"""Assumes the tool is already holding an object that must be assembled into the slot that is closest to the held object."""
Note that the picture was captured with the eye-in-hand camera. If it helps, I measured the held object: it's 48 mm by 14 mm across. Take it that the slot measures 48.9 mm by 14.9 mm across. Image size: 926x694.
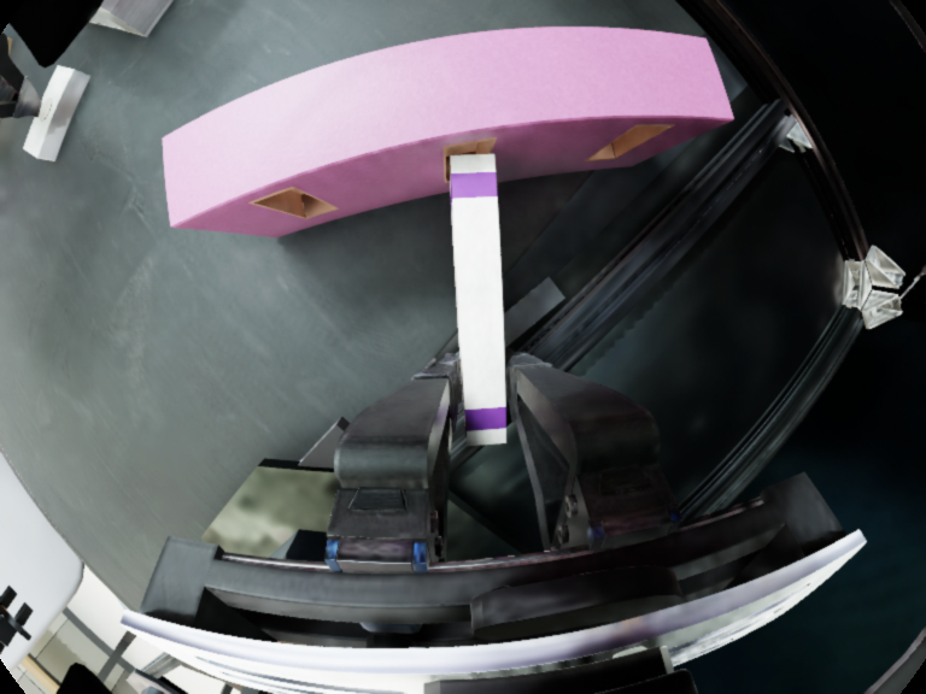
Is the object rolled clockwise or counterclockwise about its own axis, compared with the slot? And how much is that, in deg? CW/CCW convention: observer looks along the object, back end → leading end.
0°
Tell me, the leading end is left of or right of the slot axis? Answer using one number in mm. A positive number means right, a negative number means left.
+0.3
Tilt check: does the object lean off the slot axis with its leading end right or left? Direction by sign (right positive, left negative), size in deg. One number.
+9
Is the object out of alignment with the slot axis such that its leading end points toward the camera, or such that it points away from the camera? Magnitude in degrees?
0°
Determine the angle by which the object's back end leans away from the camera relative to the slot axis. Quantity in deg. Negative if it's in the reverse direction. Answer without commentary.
0
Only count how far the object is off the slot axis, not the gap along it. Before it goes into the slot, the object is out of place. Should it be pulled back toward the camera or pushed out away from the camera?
Pulled back
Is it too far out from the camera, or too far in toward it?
Too far out from the camera, 2.8 mm.
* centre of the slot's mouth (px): (466, 163)
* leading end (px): (468, 170)
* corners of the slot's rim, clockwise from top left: (445, 148), (494, 139), (480, 174), (446, 181)
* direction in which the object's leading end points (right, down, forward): [-0.06, -0.97, -0.23]
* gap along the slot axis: 2.3 mm
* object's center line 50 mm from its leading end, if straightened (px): (496, 301)
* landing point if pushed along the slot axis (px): (467, 165)
